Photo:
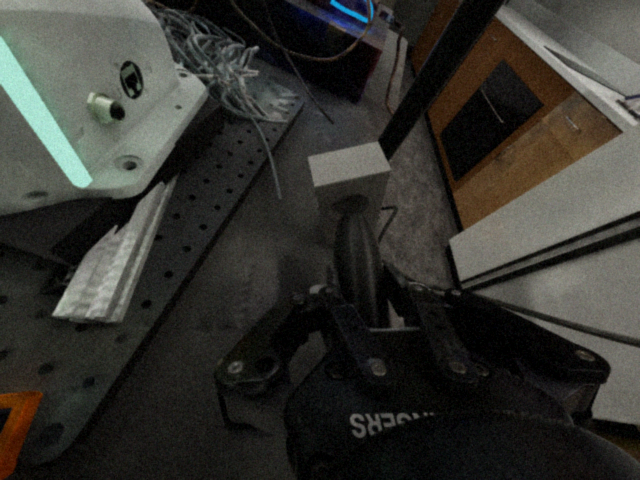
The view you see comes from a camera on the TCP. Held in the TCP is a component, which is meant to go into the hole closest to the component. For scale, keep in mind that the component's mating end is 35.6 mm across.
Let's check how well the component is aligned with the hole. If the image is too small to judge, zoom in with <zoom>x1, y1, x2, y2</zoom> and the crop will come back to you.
<zoom>260, 180, 480, 400</zoom>
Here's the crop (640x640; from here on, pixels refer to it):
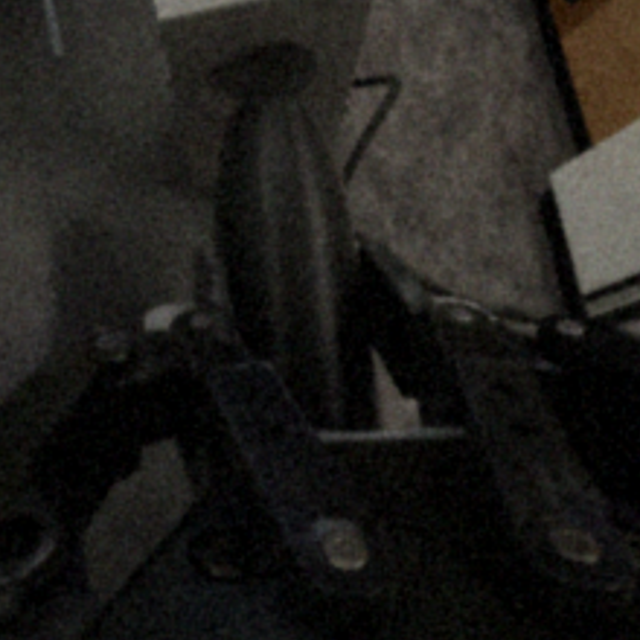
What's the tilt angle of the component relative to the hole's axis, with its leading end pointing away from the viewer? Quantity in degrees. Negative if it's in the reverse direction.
-4
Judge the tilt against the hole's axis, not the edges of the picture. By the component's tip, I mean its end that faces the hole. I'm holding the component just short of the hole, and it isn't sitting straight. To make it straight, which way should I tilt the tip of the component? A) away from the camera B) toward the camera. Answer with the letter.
A
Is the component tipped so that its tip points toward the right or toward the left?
Its tip points toward the right.
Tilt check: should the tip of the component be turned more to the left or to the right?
left
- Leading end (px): x=269, y=112
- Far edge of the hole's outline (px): x=268, y=110
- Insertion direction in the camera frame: [-0.19, -0.87, 0.46]
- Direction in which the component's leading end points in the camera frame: [-0.04, -0.93, 0.36]
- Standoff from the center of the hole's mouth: 11.8 mm
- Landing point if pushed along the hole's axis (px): x=259, y=81
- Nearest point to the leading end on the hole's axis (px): x=269, y=112
